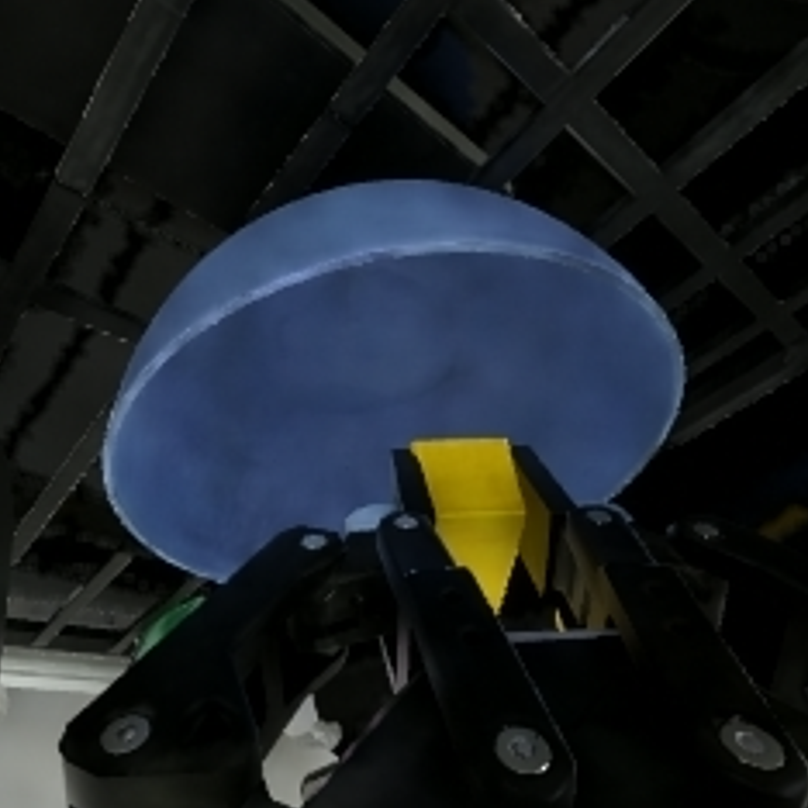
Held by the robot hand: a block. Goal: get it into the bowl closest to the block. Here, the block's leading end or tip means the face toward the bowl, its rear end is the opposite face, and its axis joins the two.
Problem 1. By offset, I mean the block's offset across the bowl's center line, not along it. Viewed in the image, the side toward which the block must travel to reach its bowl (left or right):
Left

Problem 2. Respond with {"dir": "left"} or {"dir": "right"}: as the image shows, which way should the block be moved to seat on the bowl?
{"dir": "left"}

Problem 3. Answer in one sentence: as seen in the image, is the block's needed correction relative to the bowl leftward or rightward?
Its needed correction is leftward.

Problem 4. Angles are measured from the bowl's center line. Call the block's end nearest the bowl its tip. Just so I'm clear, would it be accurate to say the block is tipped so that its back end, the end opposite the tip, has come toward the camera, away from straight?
Yes

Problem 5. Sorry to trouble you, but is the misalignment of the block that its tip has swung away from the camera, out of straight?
Yes

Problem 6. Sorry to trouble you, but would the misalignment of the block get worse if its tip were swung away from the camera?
Yes

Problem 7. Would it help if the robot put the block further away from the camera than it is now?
No

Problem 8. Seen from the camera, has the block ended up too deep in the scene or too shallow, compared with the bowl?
Too deep

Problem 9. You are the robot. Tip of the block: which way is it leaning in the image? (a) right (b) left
a

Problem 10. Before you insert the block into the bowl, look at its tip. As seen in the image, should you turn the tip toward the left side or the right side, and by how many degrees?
The left side, 3 degrees
